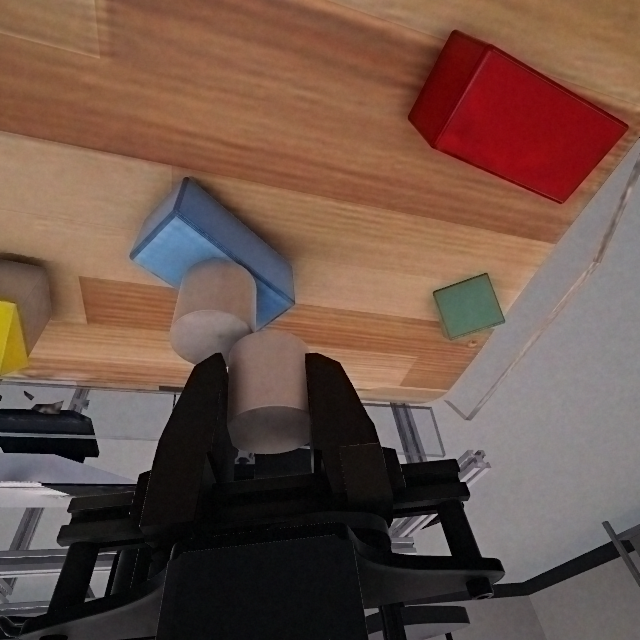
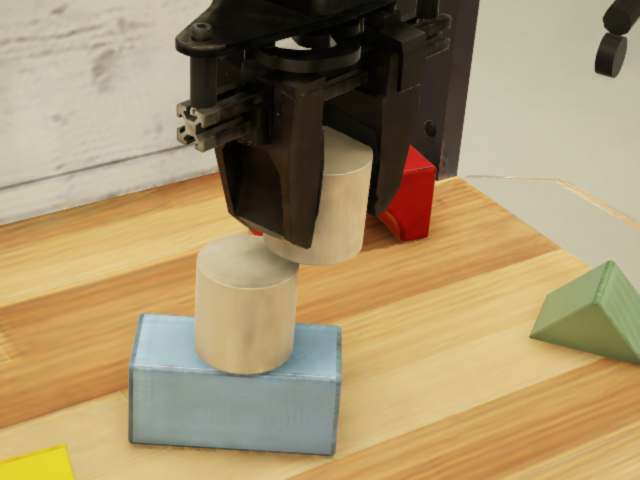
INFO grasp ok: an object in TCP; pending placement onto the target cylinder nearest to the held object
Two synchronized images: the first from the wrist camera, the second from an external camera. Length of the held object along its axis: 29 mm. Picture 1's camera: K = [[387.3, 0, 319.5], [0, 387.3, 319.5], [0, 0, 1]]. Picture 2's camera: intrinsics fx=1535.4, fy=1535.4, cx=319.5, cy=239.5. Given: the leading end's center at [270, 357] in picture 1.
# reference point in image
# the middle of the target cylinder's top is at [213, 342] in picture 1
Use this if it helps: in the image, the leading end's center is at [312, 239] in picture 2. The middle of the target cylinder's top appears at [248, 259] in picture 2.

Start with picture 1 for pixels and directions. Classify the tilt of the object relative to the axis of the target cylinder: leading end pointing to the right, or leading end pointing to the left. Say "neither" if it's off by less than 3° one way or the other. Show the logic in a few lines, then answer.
Leading end at [270, 357]
20 mm back along its center line: [271, 405]
If it were straight, that would be at [271, 405]
The difference has a component of 0.4 px to the right
At about 3.17 px/mm, that's 0.4 / 3.17 = 0.1 mm
Its rear end leans asin(0.1 / 20) = 0° that way
Final answer: neither

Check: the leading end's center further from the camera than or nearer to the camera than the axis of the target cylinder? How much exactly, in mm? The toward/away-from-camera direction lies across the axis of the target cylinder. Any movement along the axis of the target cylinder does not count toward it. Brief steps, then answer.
Picture 1: leading end at [270, 357], target cylinder at [213, 342]
Picture 2: leading end at [312, 239], target cylinder at [248, 259]
Let g be the gap along the axis, d the offset away from picture 1's camera, and s the offset to the right in picture 1
s ≈ 19.5 mm
In picture 1 it looks 3.4 mm out along the axis: 0.73 g + 0.68 d - 0.07 s = 3.4
In picture 2 it looks 6.7 mm out along the axis: 0.85 g - 0.41 d + 0.33 s = 6.7
Solving: g = 2.4 mm, d = 4.4 mm
Final answer: Further, 4.4 mm

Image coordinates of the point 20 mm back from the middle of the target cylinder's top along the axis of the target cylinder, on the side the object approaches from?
[207, 390]

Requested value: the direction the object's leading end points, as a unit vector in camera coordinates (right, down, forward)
[-0.11, -0.70, 0.70]

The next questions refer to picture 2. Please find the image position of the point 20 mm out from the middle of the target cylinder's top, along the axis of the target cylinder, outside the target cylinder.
[251, 197]

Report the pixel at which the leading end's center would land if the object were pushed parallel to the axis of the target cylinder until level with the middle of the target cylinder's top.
[312, 246]

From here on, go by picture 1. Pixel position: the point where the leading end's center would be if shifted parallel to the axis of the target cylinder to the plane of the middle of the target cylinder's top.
[269, 352]

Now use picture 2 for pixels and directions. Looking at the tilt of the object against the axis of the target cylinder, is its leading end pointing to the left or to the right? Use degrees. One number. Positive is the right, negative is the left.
-1

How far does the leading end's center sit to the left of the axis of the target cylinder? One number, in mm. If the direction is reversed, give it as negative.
-17.7
